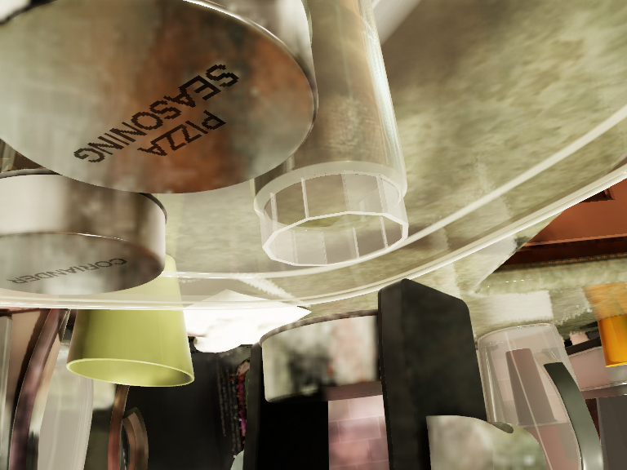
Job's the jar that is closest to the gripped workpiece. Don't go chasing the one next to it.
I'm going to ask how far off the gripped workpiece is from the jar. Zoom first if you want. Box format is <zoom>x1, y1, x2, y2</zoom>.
<zoom>200, 130, 500, 430</zoom>
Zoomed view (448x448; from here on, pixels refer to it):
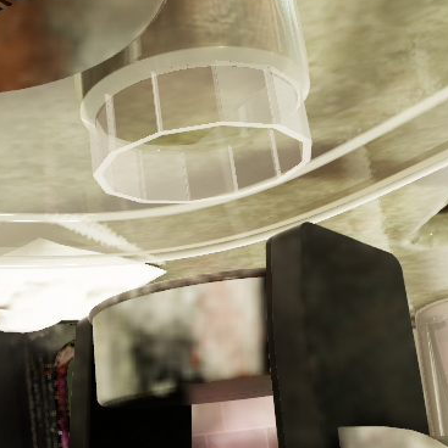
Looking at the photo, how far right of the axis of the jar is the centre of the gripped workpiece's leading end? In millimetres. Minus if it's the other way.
0.5
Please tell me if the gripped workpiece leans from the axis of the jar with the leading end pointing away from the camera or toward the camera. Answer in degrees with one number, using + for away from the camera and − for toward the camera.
0.7
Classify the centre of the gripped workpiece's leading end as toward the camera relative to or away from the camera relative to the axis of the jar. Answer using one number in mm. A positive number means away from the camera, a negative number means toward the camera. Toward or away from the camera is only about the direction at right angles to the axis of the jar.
2.1
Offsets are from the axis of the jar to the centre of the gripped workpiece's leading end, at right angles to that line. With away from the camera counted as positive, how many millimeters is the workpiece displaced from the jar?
2.1 mm
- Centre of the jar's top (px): (203,168)
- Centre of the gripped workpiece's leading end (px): (226,301)
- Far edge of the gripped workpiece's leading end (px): (228,323)
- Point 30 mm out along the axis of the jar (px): (228,345)
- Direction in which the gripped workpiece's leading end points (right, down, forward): [-0.10, -0.92, 0.38]
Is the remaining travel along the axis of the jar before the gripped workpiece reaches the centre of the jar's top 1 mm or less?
No
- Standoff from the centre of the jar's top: 22.7 mm
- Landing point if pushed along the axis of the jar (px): (207,171)
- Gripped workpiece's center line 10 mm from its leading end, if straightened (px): (235,364)
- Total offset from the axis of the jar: 2.1 mm
